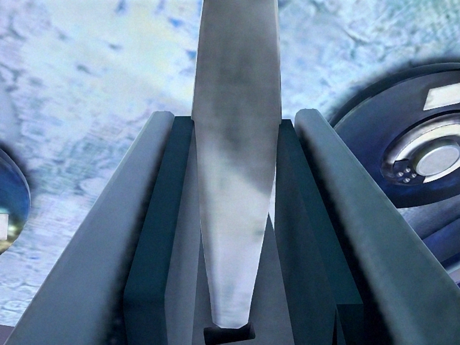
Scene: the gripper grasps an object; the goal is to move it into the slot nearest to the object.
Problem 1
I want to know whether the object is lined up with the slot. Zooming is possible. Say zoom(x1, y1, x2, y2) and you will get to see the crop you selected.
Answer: zoom(150, 185, 310, 345)
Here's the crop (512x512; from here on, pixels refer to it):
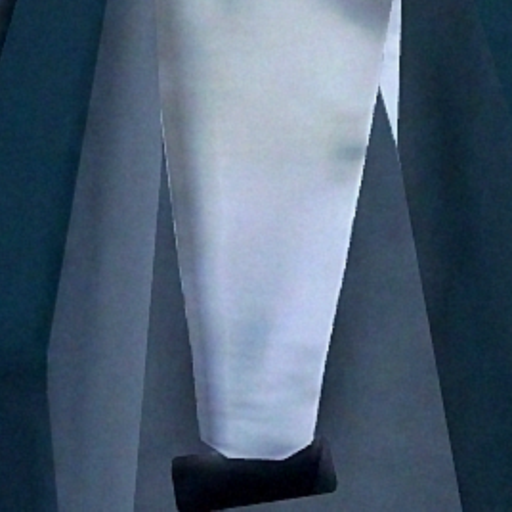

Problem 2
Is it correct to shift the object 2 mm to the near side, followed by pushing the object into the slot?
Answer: Not yet. Tilt the object's rear end 3 degrees right, pivoting on its leading end. Twist it 12 degrees counterclockwise, as seen from its rear end. Then make that move, and guide it straight in.

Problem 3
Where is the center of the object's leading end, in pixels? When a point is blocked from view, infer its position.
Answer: [256, 445]

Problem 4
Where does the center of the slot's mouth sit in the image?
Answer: [254, 474]

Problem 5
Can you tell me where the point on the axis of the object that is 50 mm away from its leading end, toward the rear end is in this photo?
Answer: [266, 94]

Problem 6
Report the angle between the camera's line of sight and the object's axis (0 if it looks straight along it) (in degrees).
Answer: 24 degrees

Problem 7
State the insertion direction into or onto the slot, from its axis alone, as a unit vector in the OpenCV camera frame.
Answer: [-0.07, 0.65, 0.76]

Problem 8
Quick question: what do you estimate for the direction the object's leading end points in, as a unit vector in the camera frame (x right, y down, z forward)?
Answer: [-0.01, 0.66, 0.75]

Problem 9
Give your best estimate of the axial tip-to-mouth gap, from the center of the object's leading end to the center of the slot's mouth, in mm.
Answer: 2 mm

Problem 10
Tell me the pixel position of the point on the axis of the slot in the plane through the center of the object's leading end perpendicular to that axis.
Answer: [255, 464]

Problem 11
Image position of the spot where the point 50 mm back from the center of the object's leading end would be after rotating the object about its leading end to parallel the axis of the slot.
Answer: [311, 106]

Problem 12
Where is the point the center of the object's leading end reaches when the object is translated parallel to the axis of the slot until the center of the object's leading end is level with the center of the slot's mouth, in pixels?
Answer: [254, 456]
